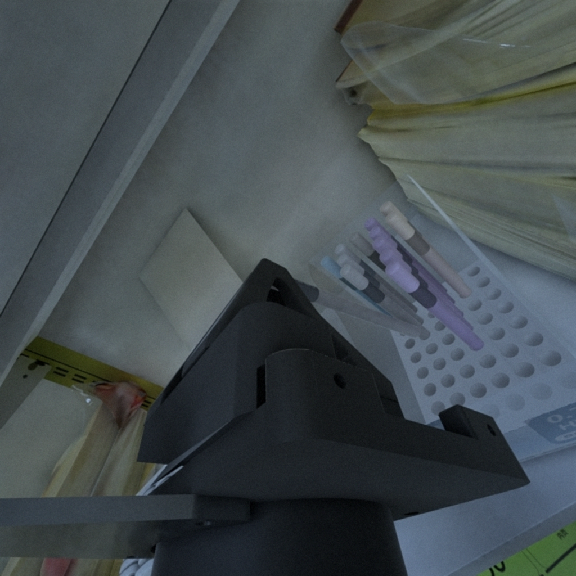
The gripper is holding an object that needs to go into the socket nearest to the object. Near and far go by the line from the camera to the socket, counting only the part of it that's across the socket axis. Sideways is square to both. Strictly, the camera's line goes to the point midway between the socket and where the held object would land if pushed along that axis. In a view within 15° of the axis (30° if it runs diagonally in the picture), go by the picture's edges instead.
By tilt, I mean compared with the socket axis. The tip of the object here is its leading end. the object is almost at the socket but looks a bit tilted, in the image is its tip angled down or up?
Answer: its tip is angled up.
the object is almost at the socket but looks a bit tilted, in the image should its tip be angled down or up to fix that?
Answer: its tip should be angled down.
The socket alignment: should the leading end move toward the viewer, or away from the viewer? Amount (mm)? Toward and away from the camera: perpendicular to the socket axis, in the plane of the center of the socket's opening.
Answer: 3.6 mm toward
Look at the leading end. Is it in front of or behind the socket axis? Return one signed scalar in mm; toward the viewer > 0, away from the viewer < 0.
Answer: -3.6
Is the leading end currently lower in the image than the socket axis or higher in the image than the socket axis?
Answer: Higher
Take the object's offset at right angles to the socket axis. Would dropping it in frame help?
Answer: Yes
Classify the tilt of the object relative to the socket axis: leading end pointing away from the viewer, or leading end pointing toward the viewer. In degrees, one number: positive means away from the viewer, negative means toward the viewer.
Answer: 10
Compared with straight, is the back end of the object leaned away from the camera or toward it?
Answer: Toward the camera
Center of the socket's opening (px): [431, 348]
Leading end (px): [415, 332]
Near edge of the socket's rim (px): [436, 352]
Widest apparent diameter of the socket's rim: 13 px
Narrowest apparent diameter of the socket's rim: 11 px
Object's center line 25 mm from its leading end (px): [394, 324]
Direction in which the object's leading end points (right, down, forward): [0.80, 0.29, 0.53]
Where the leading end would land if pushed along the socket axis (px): [430, 343]
